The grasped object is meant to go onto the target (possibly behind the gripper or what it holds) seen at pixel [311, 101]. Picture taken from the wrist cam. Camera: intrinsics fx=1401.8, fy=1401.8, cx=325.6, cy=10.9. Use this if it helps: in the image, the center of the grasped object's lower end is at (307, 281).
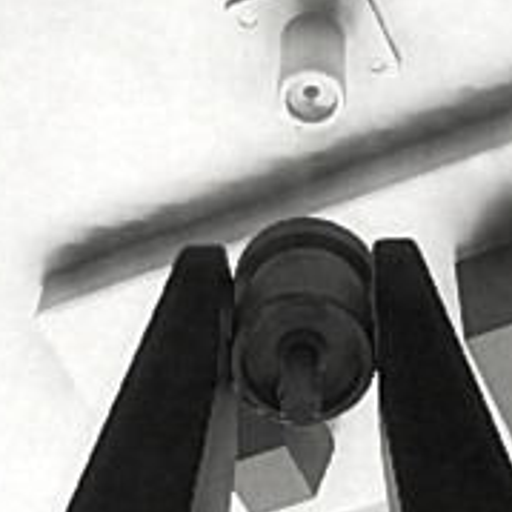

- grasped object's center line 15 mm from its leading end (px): (302, 361)
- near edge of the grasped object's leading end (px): (309, 214)
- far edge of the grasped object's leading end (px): (305, 347)
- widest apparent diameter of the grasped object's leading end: 147 px
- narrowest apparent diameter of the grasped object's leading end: 132 px
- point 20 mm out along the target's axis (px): (308, 196)
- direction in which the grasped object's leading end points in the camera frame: [0.02, -0.29, 0.96]
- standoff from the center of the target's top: 29.2 mm
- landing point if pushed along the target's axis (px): (311, 130)

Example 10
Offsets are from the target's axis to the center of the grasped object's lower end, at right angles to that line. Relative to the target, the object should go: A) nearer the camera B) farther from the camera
A

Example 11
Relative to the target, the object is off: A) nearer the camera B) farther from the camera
B

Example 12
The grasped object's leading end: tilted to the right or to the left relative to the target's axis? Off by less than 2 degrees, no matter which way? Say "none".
none

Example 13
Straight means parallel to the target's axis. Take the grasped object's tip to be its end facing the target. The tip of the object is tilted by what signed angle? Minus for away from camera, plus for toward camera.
-9°

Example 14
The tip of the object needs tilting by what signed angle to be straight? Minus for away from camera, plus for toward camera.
+9°
